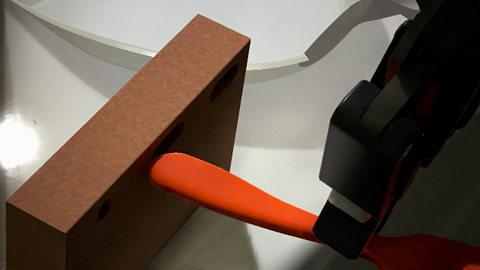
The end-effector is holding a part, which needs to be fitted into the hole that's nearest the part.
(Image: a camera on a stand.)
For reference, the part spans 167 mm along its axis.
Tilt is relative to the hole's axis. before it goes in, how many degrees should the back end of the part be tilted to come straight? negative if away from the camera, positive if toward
-6°
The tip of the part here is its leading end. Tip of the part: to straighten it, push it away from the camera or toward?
Toward
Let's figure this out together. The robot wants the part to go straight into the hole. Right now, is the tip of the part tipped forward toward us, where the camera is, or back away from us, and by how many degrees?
Back away from us, 6 degrees.
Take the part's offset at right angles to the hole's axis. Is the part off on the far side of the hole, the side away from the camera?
No
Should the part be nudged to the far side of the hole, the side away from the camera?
Yes
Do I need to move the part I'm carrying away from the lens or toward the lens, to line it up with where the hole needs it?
I need to move it away from the lens.
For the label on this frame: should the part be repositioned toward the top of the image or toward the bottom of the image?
Top
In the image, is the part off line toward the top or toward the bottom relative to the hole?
Toward the bottom
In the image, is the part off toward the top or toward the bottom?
Bottom
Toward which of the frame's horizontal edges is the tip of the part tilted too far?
Toward the bottom edge
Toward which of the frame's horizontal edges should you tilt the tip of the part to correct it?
Toward the top edge
